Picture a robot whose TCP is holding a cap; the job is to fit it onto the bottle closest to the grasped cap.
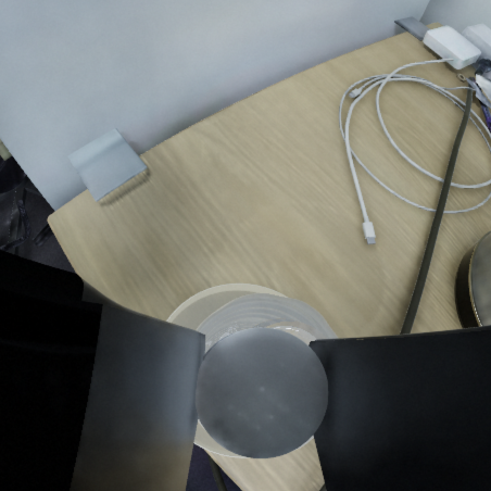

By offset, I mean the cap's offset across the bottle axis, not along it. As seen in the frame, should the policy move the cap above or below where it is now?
Above

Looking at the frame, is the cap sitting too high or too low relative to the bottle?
Too low

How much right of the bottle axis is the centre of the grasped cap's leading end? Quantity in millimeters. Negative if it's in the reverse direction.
-9.5

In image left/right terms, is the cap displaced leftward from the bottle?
Yes

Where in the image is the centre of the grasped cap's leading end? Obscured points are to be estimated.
(257,391)

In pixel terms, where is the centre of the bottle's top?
(291,369)

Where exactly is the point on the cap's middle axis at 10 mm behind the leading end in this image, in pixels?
(262,393)

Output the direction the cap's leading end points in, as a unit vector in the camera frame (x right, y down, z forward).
[-0.09, 0.36, 0.93]

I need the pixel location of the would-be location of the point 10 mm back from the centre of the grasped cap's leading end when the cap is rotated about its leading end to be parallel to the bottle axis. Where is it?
(262,393)

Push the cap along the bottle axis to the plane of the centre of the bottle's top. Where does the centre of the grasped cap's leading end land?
(253,390)

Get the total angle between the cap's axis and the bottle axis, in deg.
1 deg
